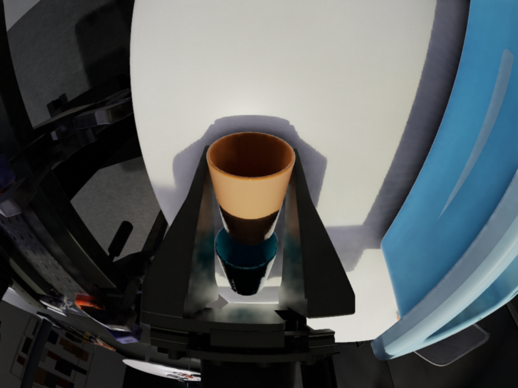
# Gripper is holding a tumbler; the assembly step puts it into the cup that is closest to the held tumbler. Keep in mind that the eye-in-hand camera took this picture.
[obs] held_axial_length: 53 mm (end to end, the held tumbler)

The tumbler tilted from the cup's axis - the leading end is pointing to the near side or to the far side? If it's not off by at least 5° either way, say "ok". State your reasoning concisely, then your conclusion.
Leading end at (249, 225)
50 mm back along its center line: (250, 156)
If it were straight, that would be at (250, 154)
The difference has a component of 1.3 px to the near side
At about 1.1 px/mm, that's 1.3 / 1.1 = 1.2 mm
Its tail end leans asin(1.2 / 50) = 1° that way, so its leading end points to the far side
Answer: ok
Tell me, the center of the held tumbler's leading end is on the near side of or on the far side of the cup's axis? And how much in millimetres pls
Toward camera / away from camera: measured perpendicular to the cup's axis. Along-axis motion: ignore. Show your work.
Leading end at (249, 225), cup at (246, 242)
Gap along the axis ≈ 11.6 mm
Pushed straight in, it lands at (249, 237)
Its miss has a component of 4.6 px to the far side
Scale that way ≈ 1.22 px/mm
Offset = 4.6 / 1.22 = 3.8 mm
Answer: 3.8 mm to the far side
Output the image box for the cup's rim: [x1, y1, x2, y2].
[217, 220, 276, 267]
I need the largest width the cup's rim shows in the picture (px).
59
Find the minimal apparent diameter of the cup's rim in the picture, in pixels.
47
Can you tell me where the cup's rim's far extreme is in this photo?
(246, 220)
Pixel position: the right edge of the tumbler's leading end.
(274, 225)
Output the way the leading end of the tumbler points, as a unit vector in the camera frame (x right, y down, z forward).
[-0.04, 0.74, 0.67]
